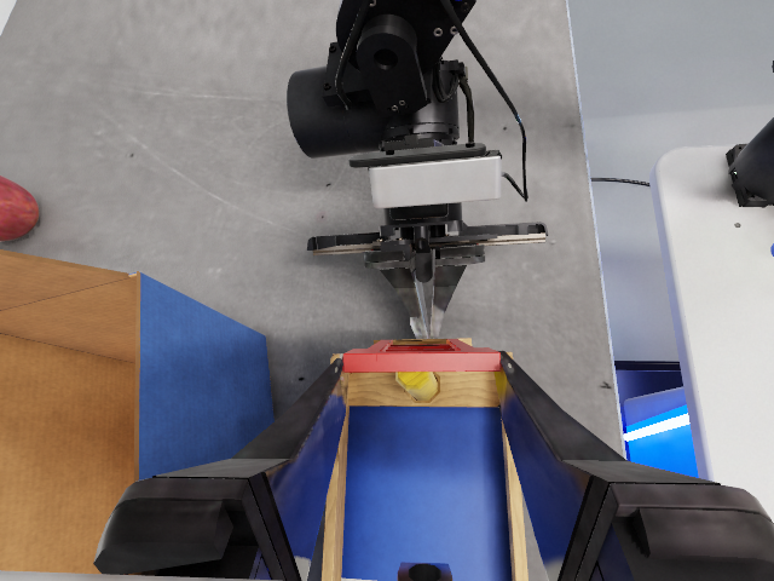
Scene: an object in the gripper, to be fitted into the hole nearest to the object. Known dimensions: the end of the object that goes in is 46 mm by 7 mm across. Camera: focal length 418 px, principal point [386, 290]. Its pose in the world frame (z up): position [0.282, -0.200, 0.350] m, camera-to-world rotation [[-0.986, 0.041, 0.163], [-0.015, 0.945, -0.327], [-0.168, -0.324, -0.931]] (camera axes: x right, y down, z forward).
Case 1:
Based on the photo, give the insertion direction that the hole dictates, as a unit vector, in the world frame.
[0.00, 0.00, -1.00]

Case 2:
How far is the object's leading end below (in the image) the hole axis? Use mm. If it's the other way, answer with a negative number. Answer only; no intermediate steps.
-1.7

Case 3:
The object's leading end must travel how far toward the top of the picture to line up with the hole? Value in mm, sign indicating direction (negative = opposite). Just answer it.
-1.7

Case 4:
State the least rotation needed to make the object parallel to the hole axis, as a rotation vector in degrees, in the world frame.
[15, 5, 0]

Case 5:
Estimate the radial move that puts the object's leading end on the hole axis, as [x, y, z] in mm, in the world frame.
[-0.6, 1.7, 0.0]

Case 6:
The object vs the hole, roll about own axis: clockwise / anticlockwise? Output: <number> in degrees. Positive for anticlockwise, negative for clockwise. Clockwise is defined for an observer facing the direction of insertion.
0

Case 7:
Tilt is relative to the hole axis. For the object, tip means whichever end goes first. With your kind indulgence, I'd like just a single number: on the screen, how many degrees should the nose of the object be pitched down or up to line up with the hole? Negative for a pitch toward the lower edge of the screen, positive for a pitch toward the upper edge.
-15°

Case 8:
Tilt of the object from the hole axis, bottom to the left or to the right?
left

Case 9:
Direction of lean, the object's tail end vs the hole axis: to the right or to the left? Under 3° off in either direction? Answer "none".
right

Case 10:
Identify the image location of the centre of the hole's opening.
[421, 350]

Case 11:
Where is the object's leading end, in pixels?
[419, 344]

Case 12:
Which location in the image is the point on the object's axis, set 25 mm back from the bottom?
[419, 347]

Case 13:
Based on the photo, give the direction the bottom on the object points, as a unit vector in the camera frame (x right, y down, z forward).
[0.07, 0.06, 1.00]

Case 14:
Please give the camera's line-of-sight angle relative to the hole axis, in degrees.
12

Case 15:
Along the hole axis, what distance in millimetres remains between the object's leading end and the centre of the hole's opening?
Can't tell exactly when looking along the axis: probably 0 to 19 mm. A look from the side would help.

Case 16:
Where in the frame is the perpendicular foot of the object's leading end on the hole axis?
[420, 347]

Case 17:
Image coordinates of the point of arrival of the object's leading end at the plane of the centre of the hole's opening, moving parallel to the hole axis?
[420, 347]
